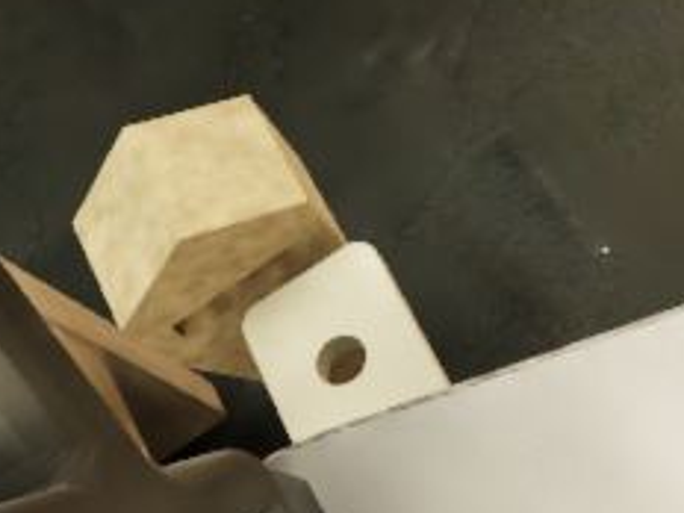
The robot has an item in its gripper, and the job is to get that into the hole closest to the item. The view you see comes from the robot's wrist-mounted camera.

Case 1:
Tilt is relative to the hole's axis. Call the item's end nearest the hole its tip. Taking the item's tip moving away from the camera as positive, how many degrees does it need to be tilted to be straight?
-5°
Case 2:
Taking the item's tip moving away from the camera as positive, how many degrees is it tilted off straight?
5°
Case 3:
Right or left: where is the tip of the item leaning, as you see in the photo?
right
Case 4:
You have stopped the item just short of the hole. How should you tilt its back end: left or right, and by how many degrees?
Right, 2°
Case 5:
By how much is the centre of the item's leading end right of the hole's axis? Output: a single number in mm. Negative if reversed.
12
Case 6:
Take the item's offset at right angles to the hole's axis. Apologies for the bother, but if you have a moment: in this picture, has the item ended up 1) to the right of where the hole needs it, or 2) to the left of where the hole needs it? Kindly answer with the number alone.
1
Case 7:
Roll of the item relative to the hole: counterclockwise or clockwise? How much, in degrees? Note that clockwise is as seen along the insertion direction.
1° clockwise
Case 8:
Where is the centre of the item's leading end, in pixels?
(304,279)
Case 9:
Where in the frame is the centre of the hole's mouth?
(241,291)
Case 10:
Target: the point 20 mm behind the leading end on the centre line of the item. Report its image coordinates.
(344,358)
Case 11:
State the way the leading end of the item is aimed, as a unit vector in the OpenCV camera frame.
[-0.38, -0.83, 0.42]
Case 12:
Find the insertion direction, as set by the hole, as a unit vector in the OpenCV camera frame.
[-0.42, -0.84, 0.34]
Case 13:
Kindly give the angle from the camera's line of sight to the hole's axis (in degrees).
58
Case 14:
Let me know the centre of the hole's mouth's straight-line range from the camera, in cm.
20.2 cm
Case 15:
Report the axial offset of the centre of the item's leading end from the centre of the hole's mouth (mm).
5
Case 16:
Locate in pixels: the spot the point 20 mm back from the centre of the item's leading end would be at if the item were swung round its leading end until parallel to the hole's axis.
(348,360)
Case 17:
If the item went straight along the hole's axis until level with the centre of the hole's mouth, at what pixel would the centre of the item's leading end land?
(294,261)
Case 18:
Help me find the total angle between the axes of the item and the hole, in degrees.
5
